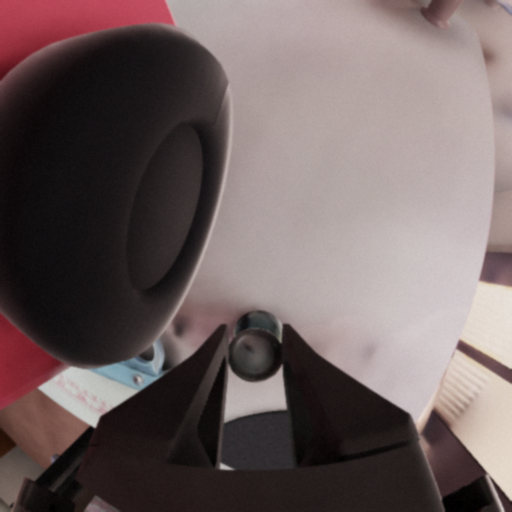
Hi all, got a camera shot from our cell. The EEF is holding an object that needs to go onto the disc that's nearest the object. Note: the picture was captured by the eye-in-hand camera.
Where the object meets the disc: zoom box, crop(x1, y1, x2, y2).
crop(220, 290, 340, 410)
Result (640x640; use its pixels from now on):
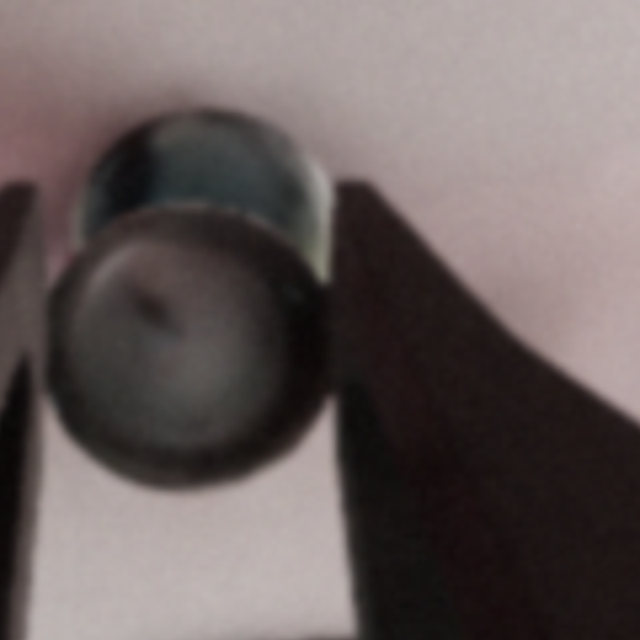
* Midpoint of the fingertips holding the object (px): [186, 234]
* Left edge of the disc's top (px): [73, 221]
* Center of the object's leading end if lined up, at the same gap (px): [187, 354]
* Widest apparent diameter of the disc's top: 265 px
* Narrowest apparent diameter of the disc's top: 241 px
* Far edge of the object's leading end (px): [160, 491]
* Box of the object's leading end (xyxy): [40, 212, 336, 493]
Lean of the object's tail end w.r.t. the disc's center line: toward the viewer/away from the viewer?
Toward
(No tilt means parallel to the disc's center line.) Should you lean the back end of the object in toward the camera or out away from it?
away
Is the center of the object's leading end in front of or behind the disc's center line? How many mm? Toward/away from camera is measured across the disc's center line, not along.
In front, 0.4 mm
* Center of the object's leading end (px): [188, 349]
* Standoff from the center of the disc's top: 28.8 mm
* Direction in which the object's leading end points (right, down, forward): [0.01, 0.58, 0.82]
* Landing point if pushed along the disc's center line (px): [205, 238]
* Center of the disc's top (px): [205, 242]
